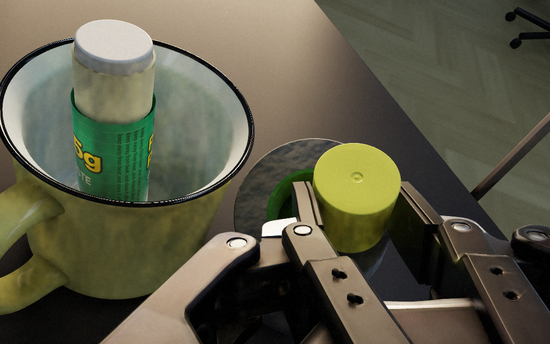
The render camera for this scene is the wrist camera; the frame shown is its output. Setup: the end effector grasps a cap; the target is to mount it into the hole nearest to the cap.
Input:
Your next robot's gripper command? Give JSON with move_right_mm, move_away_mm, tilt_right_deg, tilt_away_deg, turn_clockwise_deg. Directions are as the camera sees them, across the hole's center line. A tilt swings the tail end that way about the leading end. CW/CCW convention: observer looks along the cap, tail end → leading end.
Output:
{"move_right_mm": -13.9, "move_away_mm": 6.7, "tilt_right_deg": -9, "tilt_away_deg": -12, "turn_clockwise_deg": 0}
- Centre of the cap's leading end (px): (347, 218)
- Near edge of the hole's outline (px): (316, 250)
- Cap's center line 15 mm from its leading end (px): (352, 198)
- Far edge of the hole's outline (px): (306, 172)
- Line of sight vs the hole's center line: 17.3 deg
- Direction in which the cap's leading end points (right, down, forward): [0.02, 0.57, 0.82]
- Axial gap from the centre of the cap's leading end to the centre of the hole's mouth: 5 mm
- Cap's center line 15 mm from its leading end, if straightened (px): (347, 206)
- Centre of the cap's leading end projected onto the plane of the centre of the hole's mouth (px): (347, 221)
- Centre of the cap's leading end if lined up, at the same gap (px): (310, 206)
